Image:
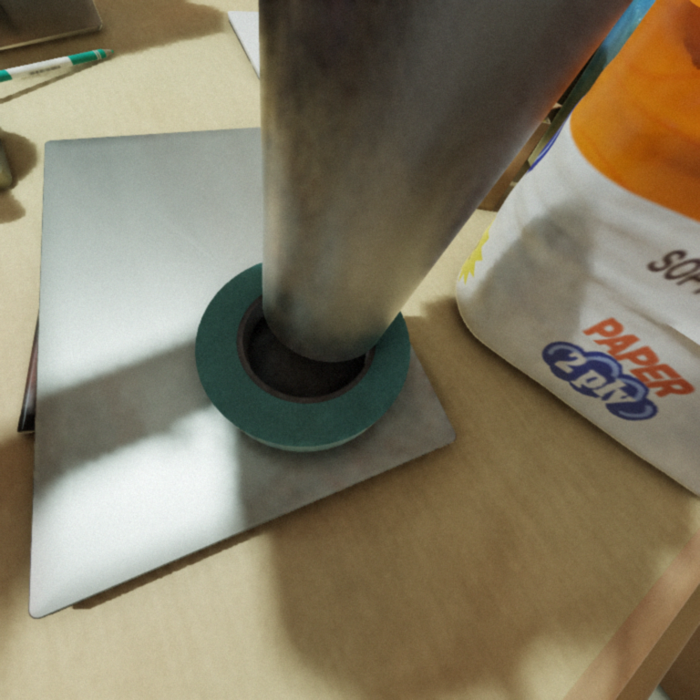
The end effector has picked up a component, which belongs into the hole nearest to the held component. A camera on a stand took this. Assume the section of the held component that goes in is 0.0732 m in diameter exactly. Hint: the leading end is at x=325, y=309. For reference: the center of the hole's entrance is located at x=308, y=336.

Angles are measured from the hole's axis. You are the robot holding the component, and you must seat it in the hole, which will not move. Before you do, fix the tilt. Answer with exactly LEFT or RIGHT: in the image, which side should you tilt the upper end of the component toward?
LEFT
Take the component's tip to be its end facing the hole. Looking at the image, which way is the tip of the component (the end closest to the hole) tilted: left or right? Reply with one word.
left
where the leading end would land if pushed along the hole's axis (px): x=325, y=315
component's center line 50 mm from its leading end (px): x=347, y=243
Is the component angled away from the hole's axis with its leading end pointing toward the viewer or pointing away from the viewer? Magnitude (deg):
toward, 4°
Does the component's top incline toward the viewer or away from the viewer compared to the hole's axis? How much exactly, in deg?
away, 4°
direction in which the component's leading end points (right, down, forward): [-0.27, 0.47, 0.84]
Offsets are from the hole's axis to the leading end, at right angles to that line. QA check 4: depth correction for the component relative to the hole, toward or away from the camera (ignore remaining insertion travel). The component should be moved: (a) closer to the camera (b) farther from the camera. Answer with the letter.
a
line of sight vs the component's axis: 38°
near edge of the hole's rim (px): x=303, y=397
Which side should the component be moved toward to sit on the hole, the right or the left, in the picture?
left
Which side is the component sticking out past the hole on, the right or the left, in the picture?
right
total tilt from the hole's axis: 9°
